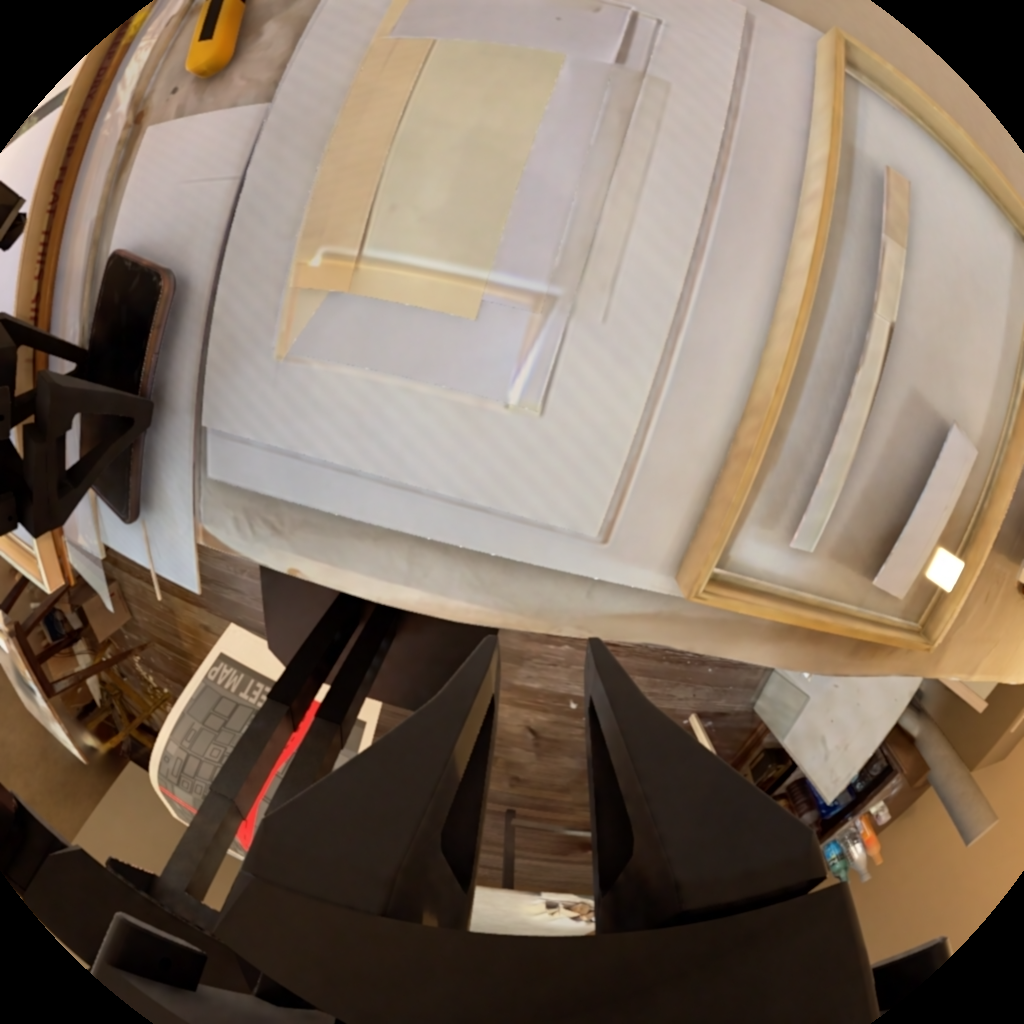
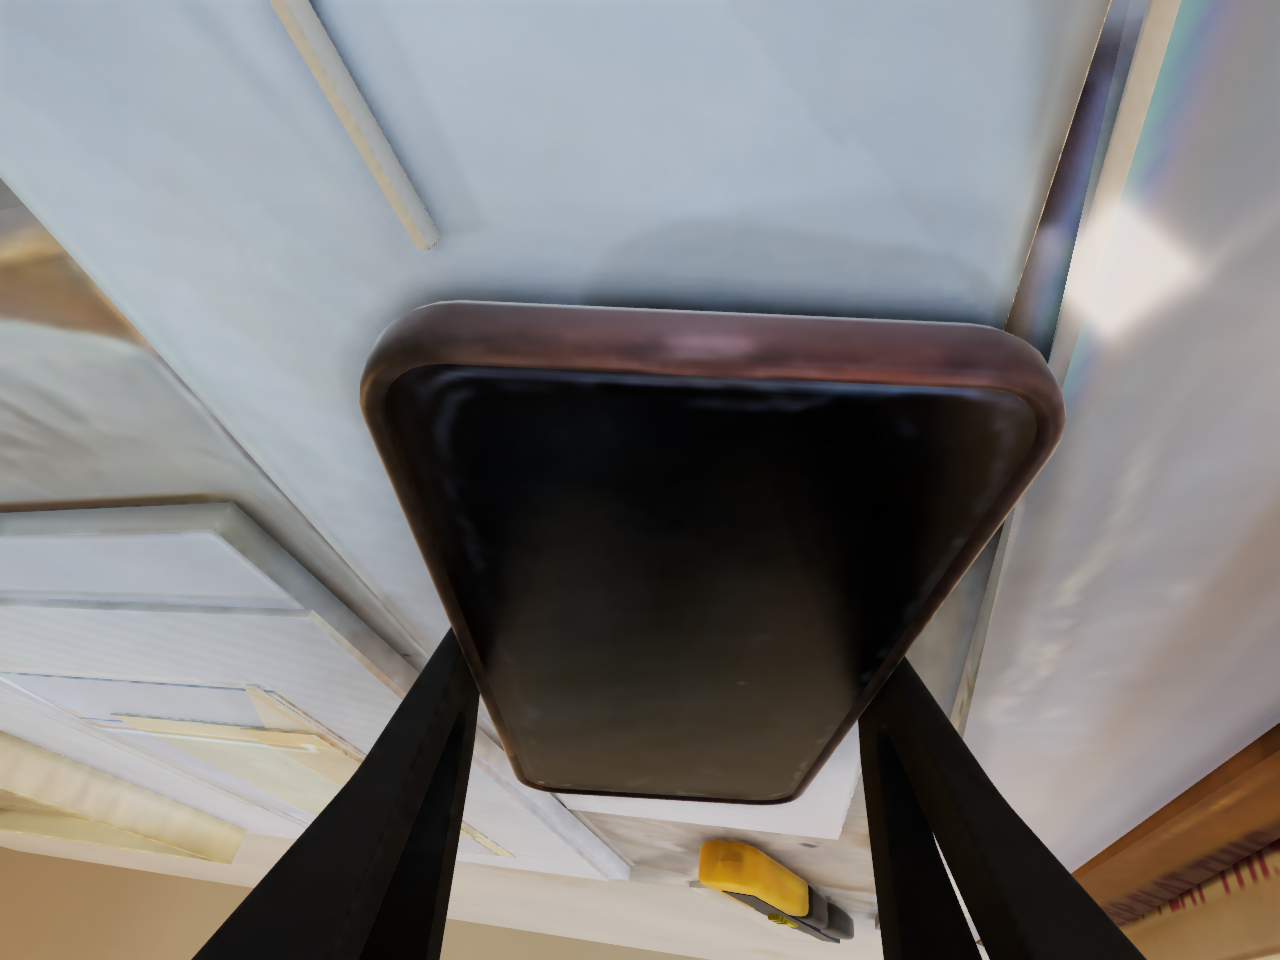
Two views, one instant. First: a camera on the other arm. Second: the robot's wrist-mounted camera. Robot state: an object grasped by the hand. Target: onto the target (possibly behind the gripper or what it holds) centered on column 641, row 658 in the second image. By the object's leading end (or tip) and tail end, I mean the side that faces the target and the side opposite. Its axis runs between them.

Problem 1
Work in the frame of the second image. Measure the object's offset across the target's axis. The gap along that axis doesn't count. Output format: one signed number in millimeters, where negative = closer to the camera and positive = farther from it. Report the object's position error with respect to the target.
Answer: -20.9
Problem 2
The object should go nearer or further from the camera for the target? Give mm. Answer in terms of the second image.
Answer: Further, 20.9 mm.
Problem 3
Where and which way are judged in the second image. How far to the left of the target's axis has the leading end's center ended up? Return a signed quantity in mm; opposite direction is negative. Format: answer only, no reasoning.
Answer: -5.8
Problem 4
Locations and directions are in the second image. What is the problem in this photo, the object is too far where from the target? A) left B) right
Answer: B
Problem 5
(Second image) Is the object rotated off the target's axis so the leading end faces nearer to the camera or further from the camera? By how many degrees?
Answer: 1° further
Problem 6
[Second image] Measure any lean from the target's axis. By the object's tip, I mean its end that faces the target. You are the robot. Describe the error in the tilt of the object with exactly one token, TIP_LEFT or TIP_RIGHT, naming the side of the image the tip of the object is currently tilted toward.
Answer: TIP_LEFT
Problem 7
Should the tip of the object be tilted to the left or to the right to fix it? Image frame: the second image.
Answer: The tip should be tilted to the right.
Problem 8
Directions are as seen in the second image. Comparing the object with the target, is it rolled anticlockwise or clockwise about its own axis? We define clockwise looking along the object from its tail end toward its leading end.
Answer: Clockwise
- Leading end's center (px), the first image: [120, 388]
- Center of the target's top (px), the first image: [138, 356]
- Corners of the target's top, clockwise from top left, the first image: [143, 126], [273, 101], [200, 599], [101, 542]
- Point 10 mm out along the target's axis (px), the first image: [125, 358]
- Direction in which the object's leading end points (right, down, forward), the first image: [0.15, -0.33, 0.93]
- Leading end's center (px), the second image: [673, 640]
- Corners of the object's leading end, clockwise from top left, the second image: [360, 288], [1074, 320], [790, 772], [526, 756]
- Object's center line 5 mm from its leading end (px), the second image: [672, 665]
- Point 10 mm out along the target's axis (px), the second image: [634, 702]
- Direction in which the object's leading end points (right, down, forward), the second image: [0.05, -0.76, 0.64]
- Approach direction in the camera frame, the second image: [0.15, -0.76, 0.63]
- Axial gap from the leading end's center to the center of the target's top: 4.9 mm
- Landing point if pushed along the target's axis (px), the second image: [675, 617]
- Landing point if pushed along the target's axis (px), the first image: [126, 387]
